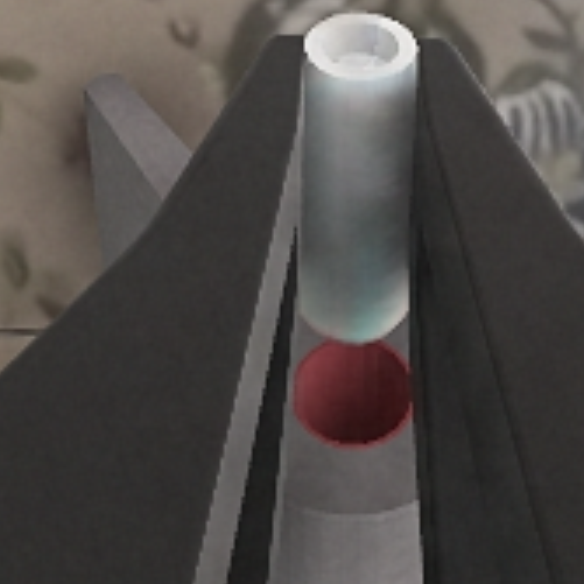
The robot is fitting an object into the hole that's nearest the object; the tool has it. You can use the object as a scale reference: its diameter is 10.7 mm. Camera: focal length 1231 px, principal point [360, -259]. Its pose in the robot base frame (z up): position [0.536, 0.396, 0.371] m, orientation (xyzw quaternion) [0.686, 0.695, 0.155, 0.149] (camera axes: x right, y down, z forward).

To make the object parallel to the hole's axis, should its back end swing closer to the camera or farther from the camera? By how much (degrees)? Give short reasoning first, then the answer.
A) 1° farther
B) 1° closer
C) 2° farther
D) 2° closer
If it were straight, the object would be seen about 41° from end-on
It's seen about 43° from end-on
Its back end leans 43 - 41 = 2° farther from the camera, so its leading end points closer to the camera
=> D
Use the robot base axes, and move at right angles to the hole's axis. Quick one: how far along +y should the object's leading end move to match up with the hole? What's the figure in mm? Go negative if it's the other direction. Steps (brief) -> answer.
Move right ≈ 0.3 mm, along [-0.01, 1.00, 0.01]
Move farther from the camera ≈ 3.9 mm, along [0.00, 0.01, -1.00]
y: 0.3 × 1.0 + 3.9 × 0.01 = 0.3 mm
=> 0.3
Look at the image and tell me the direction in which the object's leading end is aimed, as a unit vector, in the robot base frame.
[1.00, -0.01, 0.05]
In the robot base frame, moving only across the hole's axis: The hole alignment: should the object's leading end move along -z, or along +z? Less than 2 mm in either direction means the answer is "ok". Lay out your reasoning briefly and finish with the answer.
Move right ≈ 0.3 mm, along [-0.01, 1.00, 0.01]
Move farther from the camera ≈ 3.9 mm, along [0.00, 0.01, -1.00]
z: 0.3 × 0.01 + 3.9 × -1.0 = -3.9 mm
=> -z
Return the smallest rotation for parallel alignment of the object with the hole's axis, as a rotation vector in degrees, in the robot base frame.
[0, 3, 1]
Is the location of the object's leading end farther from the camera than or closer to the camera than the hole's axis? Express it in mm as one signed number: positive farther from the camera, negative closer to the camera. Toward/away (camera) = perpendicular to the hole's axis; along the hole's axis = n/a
-3.9
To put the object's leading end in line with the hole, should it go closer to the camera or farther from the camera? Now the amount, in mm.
Farther, 3.9 mm
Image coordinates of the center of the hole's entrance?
[354, 389]
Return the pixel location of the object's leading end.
[351, 303]
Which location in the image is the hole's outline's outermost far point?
[354, 339]
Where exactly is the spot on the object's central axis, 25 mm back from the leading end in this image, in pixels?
[359, 77]
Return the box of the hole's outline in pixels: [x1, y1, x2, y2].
[296, 339, 411, 444]
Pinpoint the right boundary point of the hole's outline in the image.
[412, 390]
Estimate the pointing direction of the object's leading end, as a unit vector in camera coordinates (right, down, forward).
[-0.03, 0.93, 0.37]
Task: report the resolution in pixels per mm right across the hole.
10.0
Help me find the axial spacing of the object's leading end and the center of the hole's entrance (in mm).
16.6 mm
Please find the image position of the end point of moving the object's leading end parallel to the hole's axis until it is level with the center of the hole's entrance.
[351, 425]
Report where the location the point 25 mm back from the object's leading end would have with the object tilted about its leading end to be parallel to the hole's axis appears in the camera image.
[353, 87]
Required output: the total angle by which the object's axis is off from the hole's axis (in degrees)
3°
